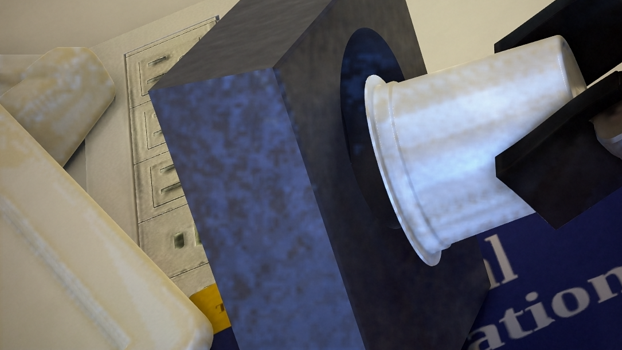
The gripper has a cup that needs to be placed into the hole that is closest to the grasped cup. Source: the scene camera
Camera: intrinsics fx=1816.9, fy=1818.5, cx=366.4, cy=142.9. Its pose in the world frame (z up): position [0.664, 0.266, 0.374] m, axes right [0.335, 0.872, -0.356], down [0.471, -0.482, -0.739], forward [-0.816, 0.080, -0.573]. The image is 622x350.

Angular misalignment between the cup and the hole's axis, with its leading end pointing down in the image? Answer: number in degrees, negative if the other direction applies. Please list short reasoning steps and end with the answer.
Leading end at x=402, y=170
30 mm back along its center line: x=519, y=132
If it were straight, that would be at x=520, y=151
The difference has a component of 18.9 px up in the image
At about 4.23 px/mm, that's 18.9 / 4.23 = 4.5 mm
Its back end leans asin(4.5 / 30) = 9° that way, so its leading end points down in the image
So: 9
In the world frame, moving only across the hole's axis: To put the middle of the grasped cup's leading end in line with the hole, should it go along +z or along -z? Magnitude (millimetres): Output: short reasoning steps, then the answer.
Move down in the image ≈ -11.0 mm, along [0.52, -0.33, -0.78]
Move farther from the camera ≈ 4.4 mm, along [-0.66, 0.42, -0.62]
z: -11.0 × -0.78 + 4.4 × -0.62 = 5.9 mm
So: 5.9 mm +z
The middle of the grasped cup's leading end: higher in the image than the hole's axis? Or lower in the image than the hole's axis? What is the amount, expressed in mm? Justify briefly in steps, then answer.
Leading end at x=402, y=170, hole at x=381, y=127
Gap along the axis ≈ 5.1 mm
Pushed straight in, it lands at x=382, y=173
Its miss has a component of 45.3 px down in the image
Scale that way ≈ 4.11 px/mm
Offset = 45.3 / 4.11 = 11.0 mm
So: 11.0 mm lower
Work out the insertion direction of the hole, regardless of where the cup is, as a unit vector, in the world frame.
[-0.54, -0.84, 0.00]
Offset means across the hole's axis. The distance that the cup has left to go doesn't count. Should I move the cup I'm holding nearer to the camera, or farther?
I should move it farther.
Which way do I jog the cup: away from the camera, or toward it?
away
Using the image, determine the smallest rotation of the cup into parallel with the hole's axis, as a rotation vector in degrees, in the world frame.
[-1, 1, -12]
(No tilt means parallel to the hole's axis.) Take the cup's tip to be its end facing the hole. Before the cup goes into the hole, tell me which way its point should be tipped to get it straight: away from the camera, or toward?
Away
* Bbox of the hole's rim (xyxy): [340, 27, 419, 228]
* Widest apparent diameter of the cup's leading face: 200 px
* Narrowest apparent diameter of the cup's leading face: 42 px
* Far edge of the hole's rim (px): x=416, y=123
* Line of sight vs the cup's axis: 78°
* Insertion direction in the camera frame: [-0.92, 0.15, 0.37]
